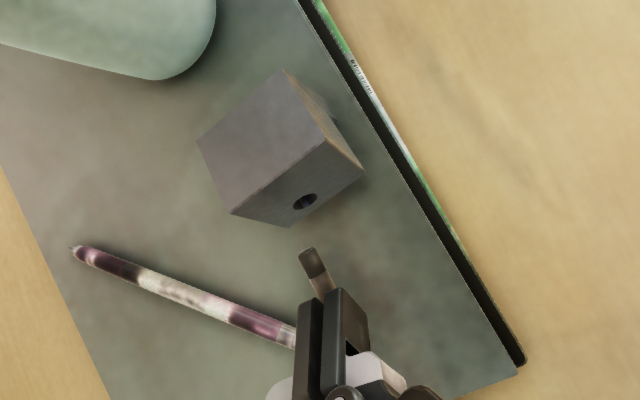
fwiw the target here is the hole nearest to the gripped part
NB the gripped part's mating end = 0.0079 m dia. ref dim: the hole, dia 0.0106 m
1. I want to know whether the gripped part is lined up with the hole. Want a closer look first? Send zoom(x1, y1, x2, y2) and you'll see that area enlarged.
zoom(230, 190, 360, 320)
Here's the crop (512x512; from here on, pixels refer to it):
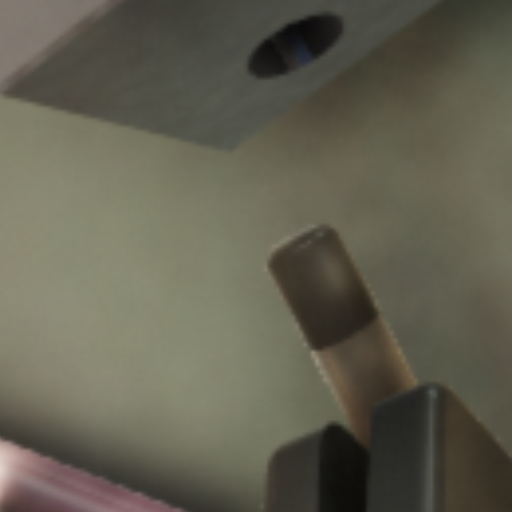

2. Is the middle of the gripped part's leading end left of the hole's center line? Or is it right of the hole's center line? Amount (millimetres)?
left, 8.8 mm

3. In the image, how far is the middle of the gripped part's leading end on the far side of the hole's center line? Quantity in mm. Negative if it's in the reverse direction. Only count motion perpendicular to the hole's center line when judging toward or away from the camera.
6.4

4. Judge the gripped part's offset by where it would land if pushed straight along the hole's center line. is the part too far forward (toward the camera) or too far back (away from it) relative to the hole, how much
too far back, 6.4 mm

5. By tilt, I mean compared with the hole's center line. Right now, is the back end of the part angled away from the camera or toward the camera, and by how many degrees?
Away from the camera, 25 degrees

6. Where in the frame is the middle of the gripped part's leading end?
(296, 237)

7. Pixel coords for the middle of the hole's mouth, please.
(295, 46)

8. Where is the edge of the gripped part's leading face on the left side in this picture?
(260, 256)

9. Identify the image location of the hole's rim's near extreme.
(286, 25)

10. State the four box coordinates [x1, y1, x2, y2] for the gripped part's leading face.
[260, 217, 331, 257]

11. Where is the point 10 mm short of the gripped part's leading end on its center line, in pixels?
(343, 327)

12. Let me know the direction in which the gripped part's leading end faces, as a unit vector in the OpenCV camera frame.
[-0.46, -0.89, -0.04]

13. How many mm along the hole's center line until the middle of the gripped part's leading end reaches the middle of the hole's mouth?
15.2 mm

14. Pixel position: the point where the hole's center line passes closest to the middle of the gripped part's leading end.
(367, 175)

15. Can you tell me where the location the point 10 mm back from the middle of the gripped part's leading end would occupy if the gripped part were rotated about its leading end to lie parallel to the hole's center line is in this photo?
(342, 327)

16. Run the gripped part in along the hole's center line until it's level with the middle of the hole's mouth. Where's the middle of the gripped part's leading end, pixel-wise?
(230, 110)

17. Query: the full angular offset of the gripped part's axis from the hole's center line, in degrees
25°
